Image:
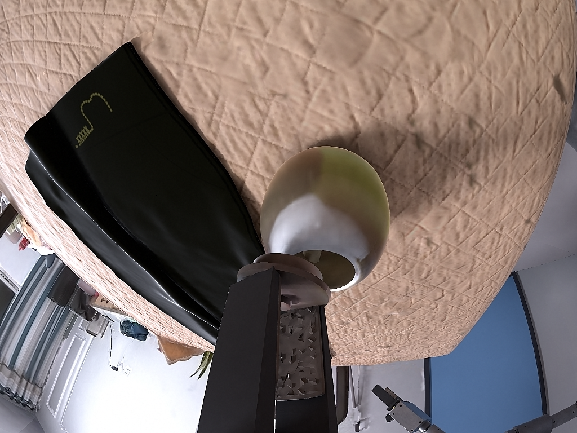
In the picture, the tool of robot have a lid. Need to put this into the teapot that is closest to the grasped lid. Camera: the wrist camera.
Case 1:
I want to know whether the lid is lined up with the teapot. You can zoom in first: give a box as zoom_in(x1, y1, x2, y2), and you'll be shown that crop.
zoom_in(160, 150, 400, 390)
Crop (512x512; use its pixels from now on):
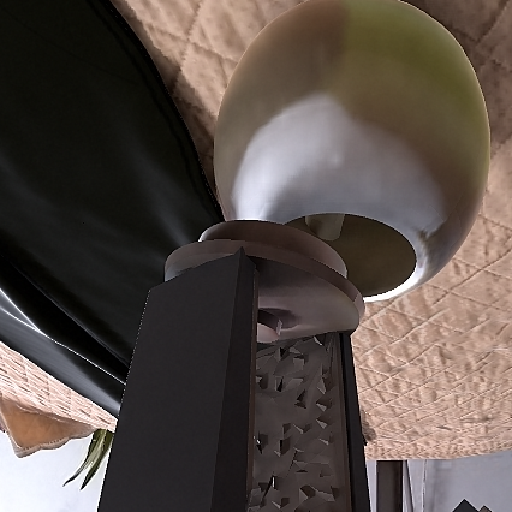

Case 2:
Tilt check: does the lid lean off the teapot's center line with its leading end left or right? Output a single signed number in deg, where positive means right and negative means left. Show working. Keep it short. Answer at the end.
Leading end at (271, 264)
10 mm back along its center line: (261, 302)
If it were straight, that would be at (263, 301)
The difference has a component of 1.8 px left
At about 4.5 px/mm, that's 1.8 / 4.5 = 0.4 mm
Its rear end leans asin(0.4 / 10) = 2° that way, so its leading end points right
Answer: +2

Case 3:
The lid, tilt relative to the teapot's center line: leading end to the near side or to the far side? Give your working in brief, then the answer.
If it were straight, the lid would be seen about 58° from end-on
It's seen about 61° from end-on
Its rear end leans 61 - 58 = 3° to the far side, so its leading end points to the near side
Answer: Near side

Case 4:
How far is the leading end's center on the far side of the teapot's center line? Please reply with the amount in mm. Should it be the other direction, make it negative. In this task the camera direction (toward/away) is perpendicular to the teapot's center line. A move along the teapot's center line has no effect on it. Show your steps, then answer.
Leading end at (271, 264), teapot at (340, 260)
Gap along the axis ≈ 11.5 mm
Pushed straight in, it lands at (279, 225)
Its miss has a component of 25.5 px to the near side
Scale that way ≈ 2.27 px/mm
Offset = 25.5 / 2.27 = 11.2 mm
Answer: -11.2
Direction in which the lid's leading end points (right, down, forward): [0.21, -0.71, 0.67]
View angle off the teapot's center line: 56°
